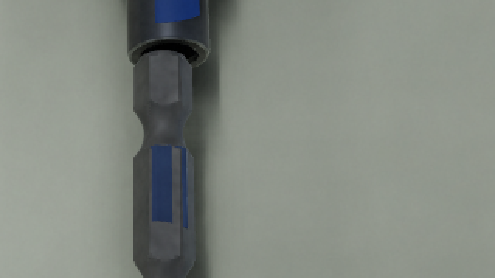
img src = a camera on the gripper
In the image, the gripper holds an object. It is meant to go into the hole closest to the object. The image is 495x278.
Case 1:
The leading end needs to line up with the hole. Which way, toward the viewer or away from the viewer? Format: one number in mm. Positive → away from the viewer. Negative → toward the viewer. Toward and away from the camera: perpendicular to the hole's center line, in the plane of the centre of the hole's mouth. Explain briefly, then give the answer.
Leading end at (162, 59), hole at (168, 56)
Gap along the axis ≈ 1.7 mm
Pushed straight in, it lands at (162, 46)
Its miss has a component of 10.5 px toward the viewer
Scale that way ≈ 3.46 px/mm
Offset = 10.5 / 3.46 = 3.0 mm
Answer: 3.0
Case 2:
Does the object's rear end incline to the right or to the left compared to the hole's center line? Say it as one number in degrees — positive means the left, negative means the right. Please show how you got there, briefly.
Leading end at (162, 59)
20 mm back along its center line: (164, 217)
If it were straight, that would be at (167, 218)
The difference has a component of 3.0 px to the left
At about 8.59 px/mm, that's 3.0 / 8.59 = 0.3 mm
Its rear end leans asin(0.3 / 20) = 1° that way, so its leading end points to the right
Answer: 1
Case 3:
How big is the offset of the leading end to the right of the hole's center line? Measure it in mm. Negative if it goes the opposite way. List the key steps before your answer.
Leading end at (162, 59), hole at (168, 56)
Gap along the axis ≈ 1.7 mm
Pushed straight in, it lands at (162, 46)
Its miss has a component of 6.2 px to the left
Scale that way ≈ 8.12 px/mm
Offset = 6.2 / 8.12 = 0.8 mm
Answer: -0.8
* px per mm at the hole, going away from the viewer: 3.4
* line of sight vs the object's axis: 64°
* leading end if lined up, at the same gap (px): (169, 69)
